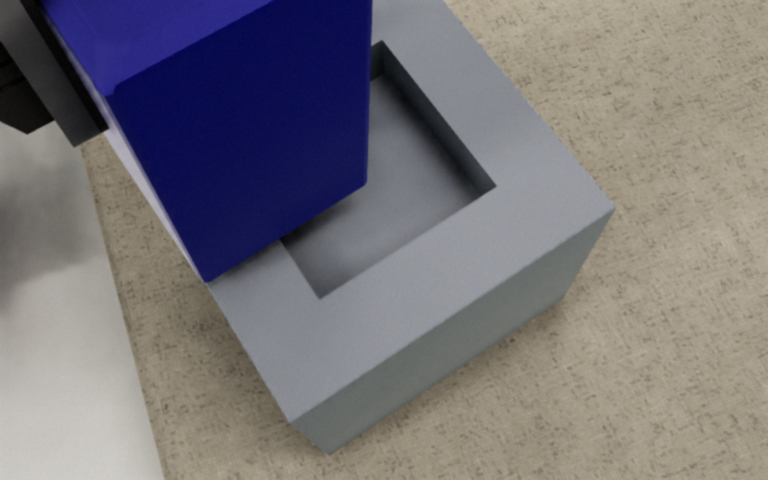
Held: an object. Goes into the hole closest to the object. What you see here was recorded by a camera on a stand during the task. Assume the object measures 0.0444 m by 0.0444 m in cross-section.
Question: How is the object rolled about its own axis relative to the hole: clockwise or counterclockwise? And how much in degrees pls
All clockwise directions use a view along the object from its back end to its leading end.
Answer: Counterclockwise, 2°
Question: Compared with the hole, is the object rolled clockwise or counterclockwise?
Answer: Counterclockwise
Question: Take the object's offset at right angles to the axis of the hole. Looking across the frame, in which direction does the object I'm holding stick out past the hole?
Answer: To the left.
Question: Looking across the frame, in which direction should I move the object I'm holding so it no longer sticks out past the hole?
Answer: To the right.
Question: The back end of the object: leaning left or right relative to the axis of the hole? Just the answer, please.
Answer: Right
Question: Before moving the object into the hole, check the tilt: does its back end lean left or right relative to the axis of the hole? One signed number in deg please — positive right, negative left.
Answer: 5
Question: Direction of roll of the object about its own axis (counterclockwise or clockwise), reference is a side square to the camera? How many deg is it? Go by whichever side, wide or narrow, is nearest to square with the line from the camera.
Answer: Counterclockwise, 17°
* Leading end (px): (238, 162)
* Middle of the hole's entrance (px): (352, 162)
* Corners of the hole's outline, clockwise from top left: (212, 138), (382, 39), (498, 186), (318, 301)
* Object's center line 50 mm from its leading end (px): (199, 31)
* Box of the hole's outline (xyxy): [212, 39, 498, 301]
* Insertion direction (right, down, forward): [0.05, 0.34, 0.94]
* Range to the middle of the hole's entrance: 19.2 cm
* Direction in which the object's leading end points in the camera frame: [-0.03, 0.37, 0.93]
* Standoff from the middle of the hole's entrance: 4 mm
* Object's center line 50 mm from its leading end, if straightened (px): (176, 38)
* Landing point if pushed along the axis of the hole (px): (241, 169)
